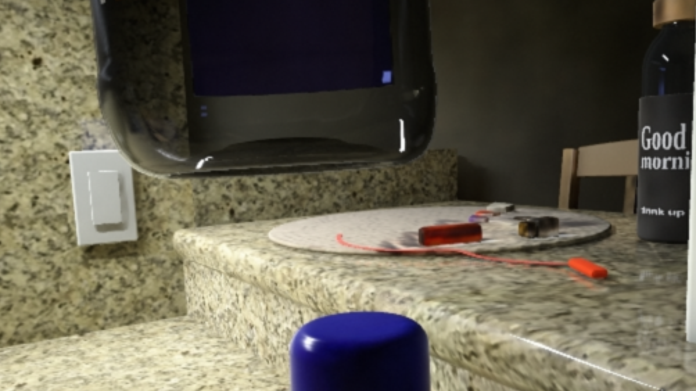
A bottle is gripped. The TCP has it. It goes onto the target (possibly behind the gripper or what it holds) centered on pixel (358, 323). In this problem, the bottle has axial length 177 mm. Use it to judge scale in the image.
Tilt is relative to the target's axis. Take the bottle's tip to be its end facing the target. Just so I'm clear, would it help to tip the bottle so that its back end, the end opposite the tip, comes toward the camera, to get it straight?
Yes
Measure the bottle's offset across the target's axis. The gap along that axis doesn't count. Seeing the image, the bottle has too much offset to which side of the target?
The left
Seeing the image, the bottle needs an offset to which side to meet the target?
The right
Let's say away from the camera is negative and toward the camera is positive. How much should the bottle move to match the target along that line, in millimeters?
-5.7 mm
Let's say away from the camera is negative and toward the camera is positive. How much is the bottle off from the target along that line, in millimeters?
+5.7 mm
